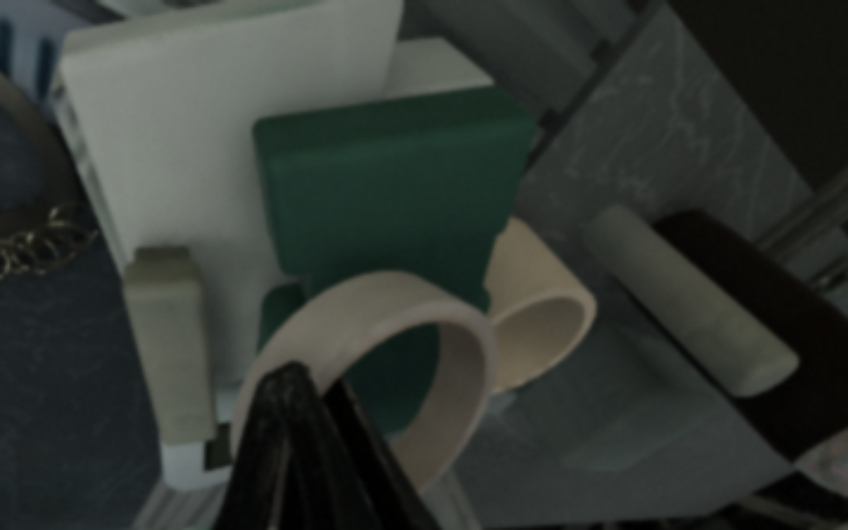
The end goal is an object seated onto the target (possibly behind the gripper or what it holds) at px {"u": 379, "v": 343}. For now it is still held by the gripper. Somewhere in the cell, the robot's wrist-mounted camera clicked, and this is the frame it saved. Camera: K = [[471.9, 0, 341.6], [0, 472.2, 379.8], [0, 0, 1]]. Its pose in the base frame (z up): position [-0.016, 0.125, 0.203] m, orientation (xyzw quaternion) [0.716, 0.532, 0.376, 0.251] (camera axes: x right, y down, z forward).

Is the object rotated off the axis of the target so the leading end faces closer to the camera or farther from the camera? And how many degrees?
6° farther
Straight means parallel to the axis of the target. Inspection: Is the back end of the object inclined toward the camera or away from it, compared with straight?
The back end is inclined 6° toward the camera.
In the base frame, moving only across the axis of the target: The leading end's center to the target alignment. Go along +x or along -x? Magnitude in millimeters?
12.7 mm +x
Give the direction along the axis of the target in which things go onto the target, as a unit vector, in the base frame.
[0.00, 0.00, -1.00]
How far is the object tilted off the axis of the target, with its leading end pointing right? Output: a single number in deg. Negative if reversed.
-22
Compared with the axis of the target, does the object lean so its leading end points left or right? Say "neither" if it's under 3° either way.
Left
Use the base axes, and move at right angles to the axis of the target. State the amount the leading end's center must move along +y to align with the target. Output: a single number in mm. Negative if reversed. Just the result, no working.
17.5
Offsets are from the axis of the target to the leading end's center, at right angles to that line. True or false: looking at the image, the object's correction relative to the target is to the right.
True
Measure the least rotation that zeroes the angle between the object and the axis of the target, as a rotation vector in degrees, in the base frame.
[21, 8, 0]
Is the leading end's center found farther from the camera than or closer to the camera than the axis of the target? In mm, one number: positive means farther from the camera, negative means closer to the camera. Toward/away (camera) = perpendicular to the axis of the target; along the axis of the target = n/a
-14.8
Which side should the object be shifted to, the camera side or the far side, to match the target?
The far side, 14.8 mm.
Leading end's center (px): (354, 398)
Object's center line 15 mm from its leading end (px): (382, 423)
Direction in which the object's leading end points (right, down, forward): [-0.57, -0.51, 0.64]
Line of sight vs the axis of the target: 51°
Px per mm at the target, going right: 2.5
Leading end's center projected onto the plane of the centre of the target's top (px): (332, 336)
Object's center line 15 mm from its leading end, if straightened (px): (368, 435)
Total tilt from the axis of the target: 23°
